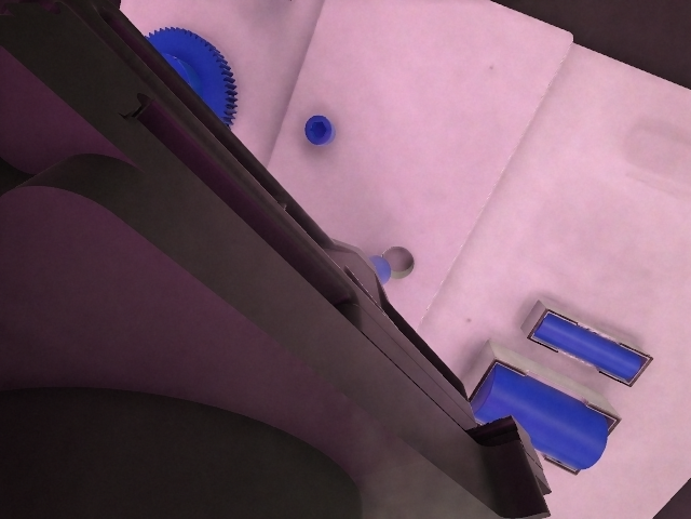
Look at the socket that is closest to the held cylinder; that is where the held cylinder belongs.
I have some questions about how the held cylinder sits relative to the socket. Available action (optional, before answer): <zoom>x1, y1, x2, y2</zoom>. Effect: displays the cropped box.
<zoom>330, 210, 450, 330</zoom>
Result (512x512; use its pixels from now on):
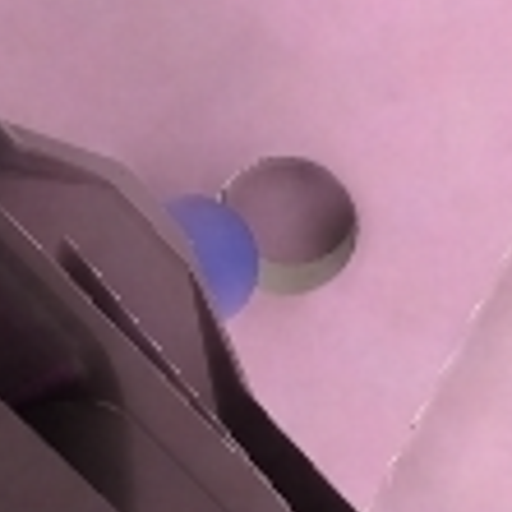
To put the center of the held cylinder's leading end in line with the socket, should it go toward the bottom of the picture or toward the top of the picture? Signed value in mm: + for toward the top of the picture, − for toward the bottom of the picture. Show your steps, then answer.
Leading end at x=194, y=261, socket at x=284, y=226
Gap along the axis ≈ 4.9 mm
Pushed straight in, it lands at x=198, y=251
Its miss has a component of 28.6 px toward the bottom of the picture
Scale that way ≈ 8.07 px/mm
Offset = 28.6 / 8.07 = 3.5 mm
Answer: 3.5
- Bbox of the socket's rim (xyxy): [214, 158, 356, 294]
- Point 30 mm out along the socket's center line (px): x=267, y=296
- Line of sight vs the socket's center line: 14°
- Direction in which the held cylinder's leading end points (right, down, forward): [0.36, -0.07, 0.93]
